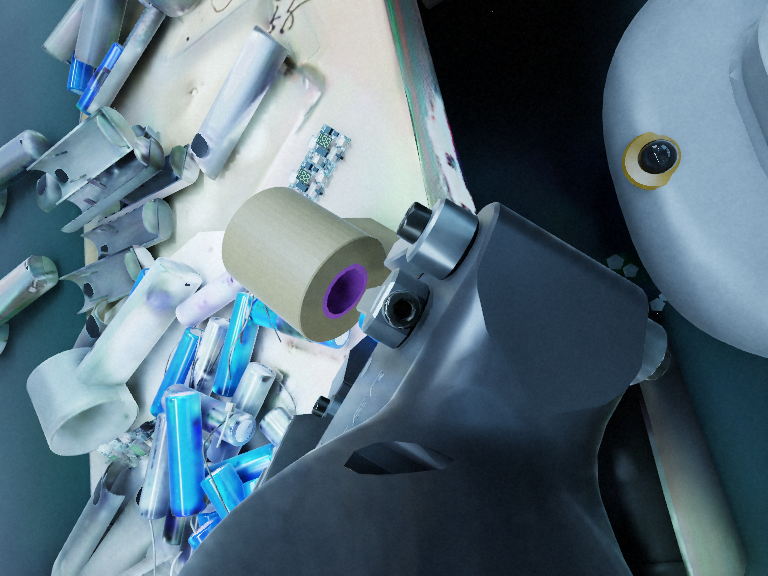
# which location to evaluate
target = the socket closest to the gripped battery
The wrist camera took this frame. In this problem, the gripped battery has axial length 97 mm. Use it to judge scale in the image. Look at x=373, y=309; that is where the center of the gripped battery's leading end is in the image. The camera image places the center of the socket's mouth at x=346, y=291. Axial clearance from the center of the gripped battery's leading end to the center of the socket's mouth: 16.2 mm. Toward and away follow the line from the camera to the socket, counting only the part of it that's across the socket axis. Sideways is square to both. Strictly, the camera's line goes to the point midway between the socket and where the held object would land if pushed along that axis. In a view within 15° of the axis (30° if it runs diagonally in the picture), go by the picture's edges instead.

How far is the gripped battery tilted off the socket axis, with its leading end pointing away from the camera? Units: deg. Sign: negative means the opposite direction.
-3.7
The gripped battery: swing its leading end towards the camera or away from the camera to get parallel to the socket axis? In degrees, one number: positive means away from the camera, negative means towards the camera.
+3.7
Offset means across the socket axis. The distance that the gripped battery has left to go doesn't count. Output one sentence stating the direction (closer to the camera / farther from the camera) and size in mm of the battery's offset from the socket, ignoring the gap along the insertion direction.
The battery is 2.7 mm closer to the camera.
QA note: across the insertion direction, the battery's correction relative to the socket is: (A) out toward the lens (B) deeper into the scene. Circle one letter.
B
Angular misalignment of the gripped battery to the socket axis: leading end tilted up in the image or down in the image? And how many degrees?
up, 1.5°
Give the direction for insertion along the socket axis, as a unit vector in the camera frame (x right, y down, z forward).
[-0.73, -0.48, 0.48]
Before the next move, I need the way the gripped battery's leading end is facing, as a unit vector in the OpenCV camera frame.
[-0.74, -0.53, 0.42]
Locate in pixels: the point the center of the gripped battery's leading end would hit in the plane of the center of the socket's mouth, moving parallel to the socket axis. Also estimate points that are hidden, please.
x=344, y=288
